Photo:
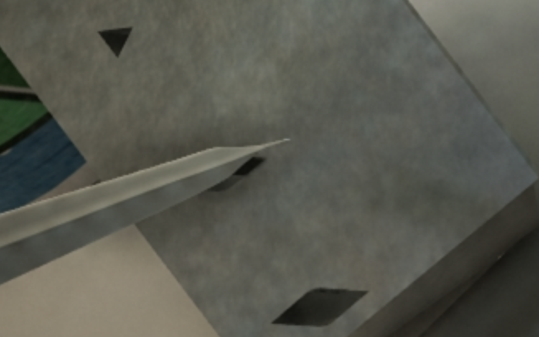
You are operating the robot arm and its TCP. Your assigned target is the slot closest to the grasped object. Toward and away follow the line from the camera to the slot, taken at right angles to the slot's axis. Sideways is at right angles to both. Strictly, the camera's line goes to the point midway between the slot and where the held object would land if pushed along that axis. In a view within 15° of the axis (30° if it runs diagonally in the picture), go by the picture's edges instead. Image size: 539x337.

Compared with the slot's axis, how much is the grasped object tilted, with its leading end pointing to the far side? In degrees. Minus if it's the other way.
-1
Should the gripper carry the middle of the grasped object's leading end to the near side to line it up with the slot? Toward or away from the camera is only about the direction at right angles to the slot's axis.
no
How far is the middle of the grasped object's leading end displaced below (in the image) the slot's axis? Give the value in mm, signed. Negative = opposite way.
-1.2
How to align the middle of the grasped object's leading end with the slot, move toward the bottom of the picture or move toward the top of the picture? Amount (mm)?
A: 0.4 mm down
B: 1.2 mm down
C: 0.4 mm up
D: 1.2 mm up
B
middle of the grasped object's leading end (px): (244, 153)
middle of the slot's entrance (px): (217, 172)
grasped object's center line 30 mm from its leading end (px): (74, 216)
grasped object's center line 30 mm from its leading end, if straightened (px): (79, 216)
